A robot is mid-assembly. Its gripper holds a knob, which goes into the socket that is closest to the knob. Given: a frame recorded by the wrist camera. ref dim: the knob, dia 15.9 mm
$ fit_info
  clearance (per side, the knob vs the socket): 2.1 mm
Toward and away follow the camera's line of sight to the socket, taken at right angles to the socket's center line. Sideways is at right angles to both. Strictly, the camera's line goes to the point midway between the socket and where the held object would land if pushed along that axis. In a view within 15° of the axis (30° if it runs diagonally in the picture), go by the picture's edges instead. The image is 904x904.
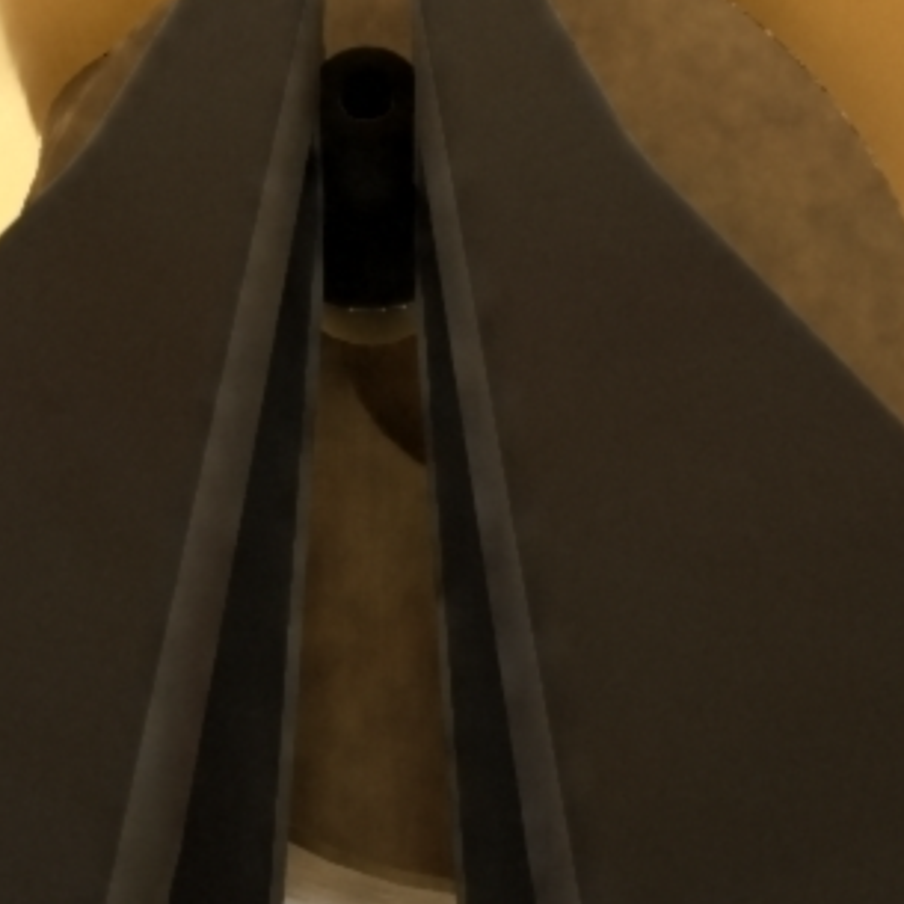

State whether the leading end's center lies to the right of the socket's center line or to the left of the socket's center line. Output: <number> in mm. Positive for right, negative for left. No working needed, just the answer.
-8
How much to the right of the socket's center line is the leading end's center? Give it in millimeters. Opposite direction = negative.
-8
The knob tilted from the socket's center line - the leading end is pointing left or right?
right
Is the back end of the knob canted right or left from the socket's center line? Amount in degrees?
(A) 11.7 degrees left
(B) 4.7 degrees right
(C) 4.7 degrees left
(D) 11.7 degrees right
A
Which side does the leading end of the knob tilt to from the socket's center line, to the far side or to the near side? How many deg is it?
near side, 1.8 degrees
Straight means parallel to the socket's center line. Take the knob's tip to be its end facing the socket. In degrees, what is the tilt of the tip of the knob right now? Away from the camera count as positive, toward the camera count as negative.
-1.8°
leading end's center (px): (371, 269)
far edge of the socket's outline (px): (555, 193)
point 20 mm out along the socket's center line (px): (562, 208)
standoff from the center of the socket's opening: 3 mm
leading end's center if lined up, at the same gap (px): (501, 305)
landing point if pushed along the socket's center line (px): (364, 286)
